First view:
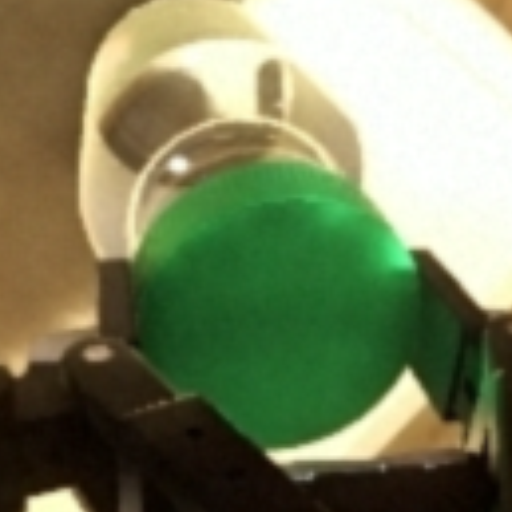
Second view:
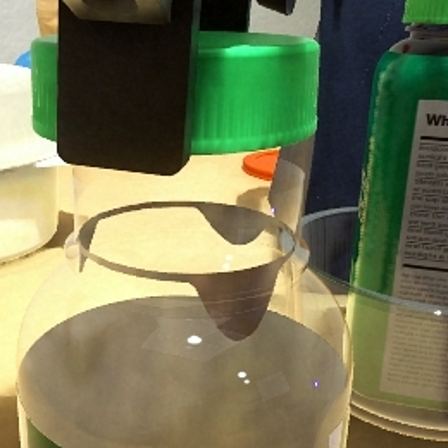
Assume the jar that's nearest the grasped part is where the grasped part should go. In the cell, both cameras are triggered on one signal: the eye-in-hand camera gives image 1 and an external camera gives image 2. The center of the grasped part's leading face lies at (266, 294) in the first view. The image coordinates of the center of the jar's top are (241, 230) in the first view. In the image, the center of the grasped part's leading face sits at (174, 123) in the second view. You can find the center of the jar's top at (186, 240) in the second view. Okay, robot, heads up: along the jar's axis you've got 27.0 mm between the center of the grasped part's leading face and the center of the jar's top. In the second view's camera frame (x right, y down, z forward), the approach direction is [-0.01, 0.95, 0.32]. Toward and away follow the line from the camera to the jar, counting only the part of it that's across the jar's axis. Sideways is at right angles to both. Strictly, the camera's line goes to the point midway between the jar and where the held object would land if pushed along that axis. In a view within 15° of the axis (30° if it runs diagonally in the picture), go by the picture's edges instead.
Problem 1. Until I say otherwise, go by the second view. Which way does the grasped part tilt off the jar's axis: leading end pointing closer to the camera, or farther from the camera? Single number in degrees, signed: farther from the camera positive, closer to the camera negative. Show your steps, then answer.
If it were straight, the grasped part would be seen about 80° from end-on
It's seen about 79° from end-on
Its tail end leans 80 - 79 = 1° closer to the camera, so its leading end points farther from the camera
Final answer: +1
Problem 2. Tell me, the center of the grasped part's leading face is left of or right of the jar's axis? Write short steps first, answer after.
Leading end at (174, 123), jar at (186, 240)
Gap along the axis ≈ 27.0 mm
Pushed straight on, it lands at (172, 241)
Its miss has a component of 13.8 px left
Scale that way ≈ 4.37 px/mm
Offset = 13.8 / 4.37 = 3.2 mm
Final answer: left
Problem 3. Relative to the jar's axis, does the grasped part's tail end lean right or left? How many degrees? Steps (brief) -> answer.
Leading end at (174, 123)
10 mm back along its center line: (174, 75)
If it were straight, that would be at (175, 75)
The difference has a component of 0.4 px left
At about 4.77 px/mm, that's 0.4 / 4.77 = 0.1 mm
Its tail end leans asin(0.1 / 10) = 1° that way, so its leading end points right
Final answer: left, 1°
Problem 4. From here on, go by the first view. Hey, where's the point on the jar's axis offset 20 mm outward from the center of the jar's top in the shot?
(255, 267)
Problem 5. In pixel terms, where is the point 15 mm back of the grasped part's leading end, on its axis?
(281, 331)
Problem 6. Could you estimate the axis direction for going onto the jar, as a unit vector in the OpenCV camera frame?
[-0.01, -0.39, 0.92]
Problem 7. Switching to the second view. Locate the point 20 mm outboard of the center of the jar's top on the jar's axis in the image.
(188, 154)
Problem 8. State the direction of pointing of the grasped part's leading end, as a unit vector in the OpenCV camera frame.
[-0.01, 0.94, 0.34]
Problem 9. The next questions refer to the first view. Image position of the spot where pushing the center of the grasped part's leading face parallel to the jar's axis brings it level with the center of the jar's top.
(247, 240)
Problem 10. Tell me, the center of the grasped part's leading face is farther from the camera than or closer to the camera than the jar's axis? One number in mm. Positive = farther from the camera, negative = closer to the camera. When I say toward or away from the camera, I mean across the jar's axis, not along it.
+3.3
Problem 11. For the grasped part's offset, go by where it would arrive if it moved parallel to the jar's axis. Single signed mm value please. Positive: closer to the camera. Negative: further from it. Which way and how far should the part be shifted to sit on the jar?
3.3
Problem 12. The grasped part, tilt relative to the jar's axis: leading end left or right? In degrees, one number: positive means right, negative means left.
-1
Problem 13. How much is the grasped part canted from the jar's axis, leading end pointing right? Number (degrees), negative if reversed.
-1
